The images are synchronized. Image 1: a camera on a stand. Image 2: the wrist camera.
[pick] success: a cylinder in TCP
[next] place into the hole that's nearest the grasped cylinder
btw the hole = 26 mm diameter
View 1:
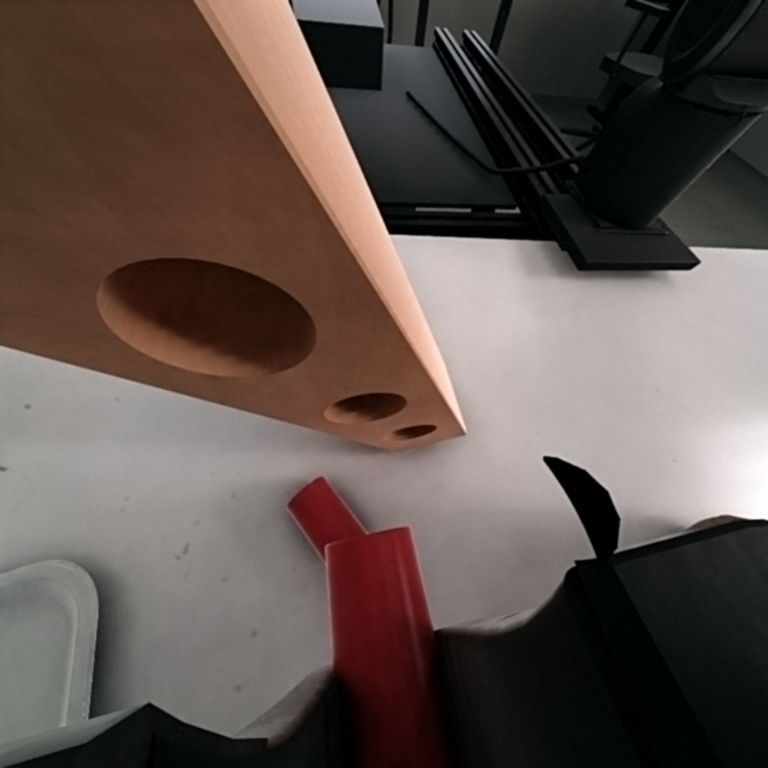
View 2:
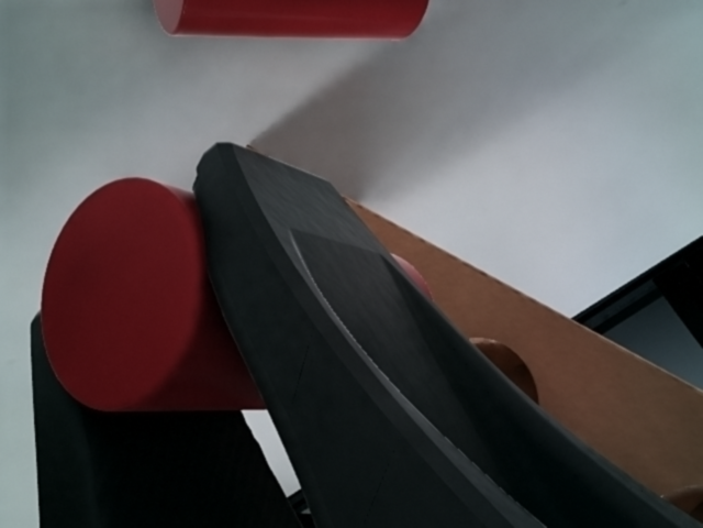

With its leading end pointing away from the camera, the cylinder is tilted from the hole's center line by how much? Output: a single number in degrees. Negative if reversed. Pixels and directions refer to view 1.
7
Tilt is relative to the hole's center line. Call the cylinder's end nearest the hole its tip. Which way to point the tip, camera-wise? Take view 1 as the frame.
Toward the camera.
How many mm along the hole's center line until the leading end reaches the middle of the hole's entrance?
34.1 mm
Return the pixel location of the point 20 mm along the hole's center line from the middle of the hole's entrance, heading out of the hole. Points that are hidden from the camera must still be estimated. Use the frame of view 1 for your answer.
[376, 476]
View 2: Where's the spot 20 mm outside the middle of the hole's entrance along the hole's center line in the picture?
[415, 394]
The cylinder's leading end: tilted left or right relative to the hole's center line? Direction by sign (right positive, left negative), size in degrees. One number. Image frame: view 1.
-1
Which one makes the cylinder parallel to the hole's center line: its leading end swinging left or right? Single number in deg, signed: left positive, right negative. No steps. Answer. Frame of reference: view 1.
-1
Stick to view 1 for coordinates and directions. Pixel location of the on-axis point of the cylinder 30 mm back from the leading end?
[391, 693]
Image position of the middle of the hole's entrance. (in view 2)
[471, 407]
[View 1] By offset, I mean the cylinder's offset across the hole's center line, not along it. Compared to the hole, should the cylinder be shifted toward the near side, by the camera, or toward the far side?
Toward the near side, 7.1 mm.
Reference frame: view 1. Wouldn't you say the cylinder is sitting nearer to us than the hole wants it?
No
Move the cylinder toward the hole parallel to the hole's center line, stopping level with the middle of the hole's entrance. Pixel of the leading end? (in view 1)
[353, 419]
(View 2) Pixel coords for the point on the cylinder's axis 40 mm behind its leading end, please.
[176, 300]
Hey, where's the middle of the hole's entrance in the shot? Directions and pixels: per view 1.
[366, 410]
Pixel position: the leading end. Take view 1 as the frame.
[368, 534]
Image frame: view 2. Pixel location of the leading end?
[368, 328]
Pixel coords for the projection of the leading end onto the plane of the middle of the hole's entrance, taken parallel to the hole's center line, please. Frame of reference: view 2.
[472, 362]
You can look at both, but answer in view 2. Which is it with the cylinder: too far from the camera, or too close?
Too far from the camera, 2.2 mm.
